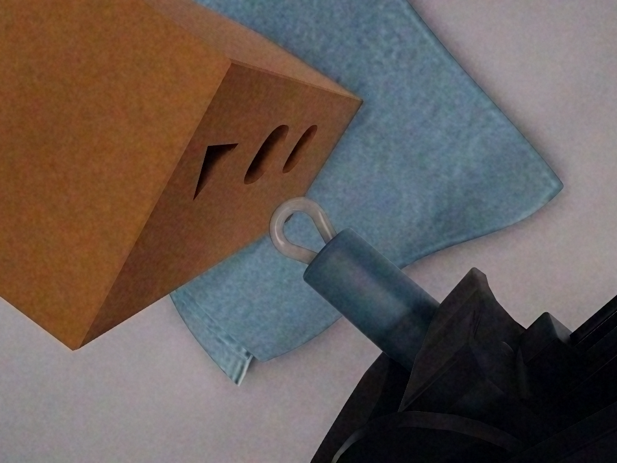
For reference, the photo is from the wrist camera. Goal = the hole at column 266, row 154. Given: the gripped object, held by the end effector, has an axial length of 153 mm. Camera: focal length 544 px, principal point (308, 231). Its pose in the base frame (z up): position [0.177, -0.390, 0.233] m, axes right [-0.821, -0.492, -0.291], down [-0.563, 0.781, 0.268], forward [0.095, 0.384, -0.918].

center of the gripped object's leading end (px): (275, 208)
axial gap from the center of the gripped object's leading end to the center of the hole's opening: 11 mm
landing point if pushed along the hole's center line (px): (232, 178)
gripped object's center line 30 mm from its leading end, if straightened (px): (401, 294)
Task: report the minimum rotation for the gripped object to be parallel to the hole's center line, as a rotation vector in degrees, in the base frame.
[0, -2, 6]
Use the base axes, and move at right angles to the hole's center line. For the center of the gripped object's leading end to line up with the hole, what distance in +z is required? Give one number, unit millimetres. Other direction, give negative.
-15
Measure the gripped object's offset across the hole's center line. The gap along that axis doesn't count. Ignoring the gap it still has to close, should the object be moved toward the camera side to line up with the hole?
No
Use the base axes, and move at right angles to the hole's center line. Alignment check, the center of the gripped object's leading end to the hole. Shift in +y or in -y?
-y
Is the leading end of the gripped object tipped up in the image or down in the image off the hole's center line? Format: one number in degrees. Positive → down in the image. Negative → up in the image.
-6
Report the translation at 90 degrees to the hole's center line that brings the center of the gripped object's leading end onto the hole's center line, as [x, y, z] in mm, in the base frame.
[0.0, -3.2, -15.2]
